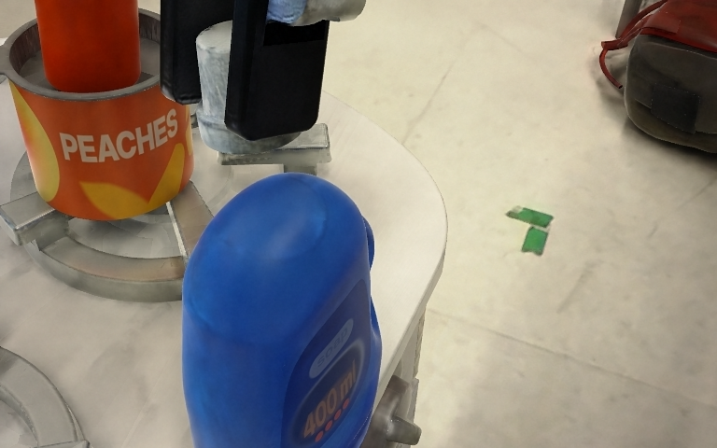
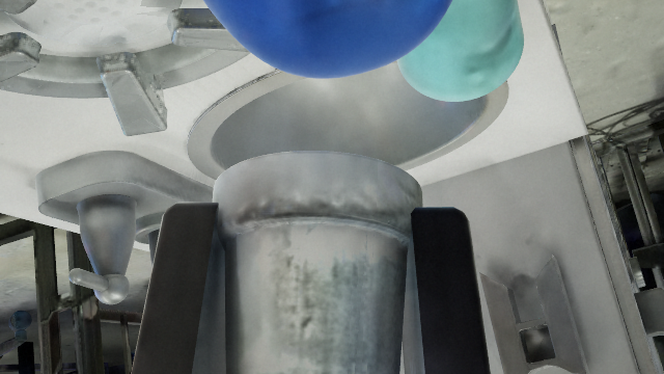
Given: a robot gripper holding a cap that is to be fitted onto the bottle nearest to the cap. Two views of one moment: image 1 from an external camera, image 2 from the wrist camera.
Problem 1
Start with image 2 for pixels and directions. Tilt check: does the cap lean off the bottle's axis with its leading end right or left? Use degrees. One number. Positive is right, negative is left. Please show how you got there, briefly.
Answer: Leading end at [318, 192]
20 mm back along its center line: [313, 356]
If it were straight, that would be at [348, 355]
The difference has a component of 33.9 px left
At about 8.78 px/mm, that's 33.9 / 8.78 = 3.9 mm
Its rear end leans asin(3.9 / 20) = 11° that way, so its leading end points right
So: 11
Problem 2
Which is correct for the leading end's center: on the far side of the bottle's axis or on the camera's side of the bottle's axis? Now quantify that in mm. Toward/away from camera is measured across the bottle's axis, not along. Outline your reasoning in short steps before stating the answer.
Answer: Image 2: leading end at [318, 192], bottle at [349, 45]
Image 1: leading end at [253, 128], bottle at [282, 195]
Let g be the gap along the axis, d the offset away from image 2's camera, and s the offset to the right in image 2
s ≈ -7.5 mm
In image 2 it looks 16.5 mm out along the axis: 0.88 g + 0.48 d + 0.02 s = 16.5
In image 1 it looks 16.5 mm out along the axis: 0.73 g - 0.45 d - 0.51 s = 16.5
Solving: g = 18.2 mm, d = 1.3 mm
So: 1.3 mm to the far side
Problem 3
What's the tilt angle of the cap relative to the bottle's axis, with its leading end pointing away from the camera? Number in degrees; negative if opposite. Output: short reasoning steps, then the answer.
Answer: If it were straight, the cap would be seen about 71° from end-on
It's seen about 68° from end-on
Its rear end leans 71 - 68 = 3° towards the camera, so its leading end points away from the camera
So: 3
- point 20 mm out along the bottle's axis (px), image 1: [278, 134]
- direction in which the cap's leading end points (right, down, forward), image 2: [0.02, -0.93, 0.38]
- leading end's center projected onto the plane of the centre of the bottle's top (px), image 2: [293, 62]
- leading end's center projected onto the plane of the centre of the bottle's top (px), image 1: [258, 184]
